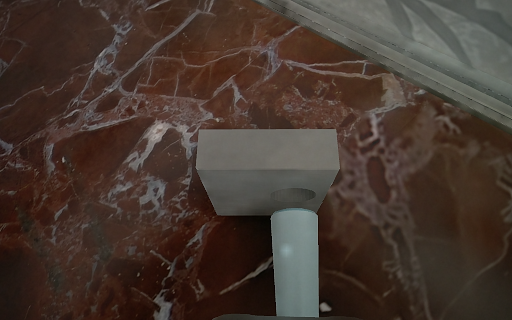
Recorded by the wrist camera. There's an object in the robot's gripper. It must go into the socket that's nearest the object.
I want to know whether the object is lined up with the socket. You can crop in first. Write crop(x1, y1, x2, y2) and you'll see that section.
crop(180, 110, 390, 320)
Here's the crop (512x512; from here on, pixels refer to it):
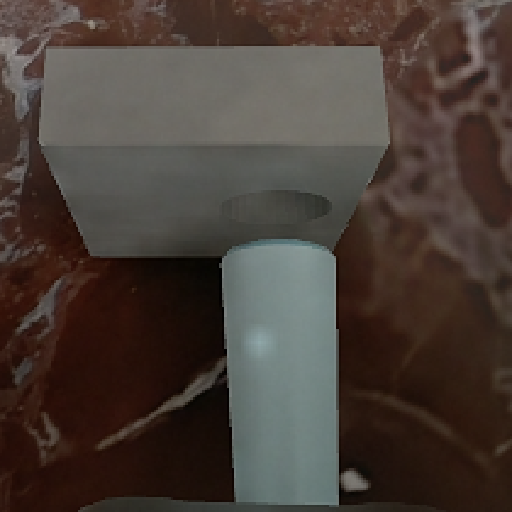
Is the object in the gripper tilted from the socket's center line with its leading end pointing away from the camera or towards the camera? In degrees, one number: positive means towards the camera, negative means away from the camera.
-2
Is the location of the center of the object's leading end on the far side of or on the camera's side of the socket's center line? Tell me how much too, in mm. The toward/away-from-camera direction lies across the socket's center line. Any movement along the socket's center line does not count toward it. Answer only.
6 mm to the camera's side
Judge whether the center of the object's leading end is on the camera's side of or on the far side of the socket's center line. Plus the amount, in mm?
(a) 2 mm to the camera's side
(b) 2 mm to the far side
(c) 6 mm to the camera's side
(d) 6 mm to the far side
c
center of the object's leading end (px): (277, 250)
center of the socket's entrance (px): (275, 208)
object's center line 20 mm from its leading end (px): (280, 332)
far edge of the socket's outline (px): (276, 225)
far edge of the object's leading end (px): (278, 265)
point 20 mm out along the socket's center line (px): (278, 286)
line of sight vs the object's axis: 73 degrees
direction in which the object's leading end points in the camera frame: [0.01, -0.90, 0.44]
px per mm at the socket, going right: 3.9
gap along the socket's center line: 13 mm
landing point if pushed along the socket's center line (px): (276, 201)
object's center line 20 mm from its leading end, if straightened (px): (281, 333)
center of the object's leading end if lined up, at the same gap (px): (277, 256)
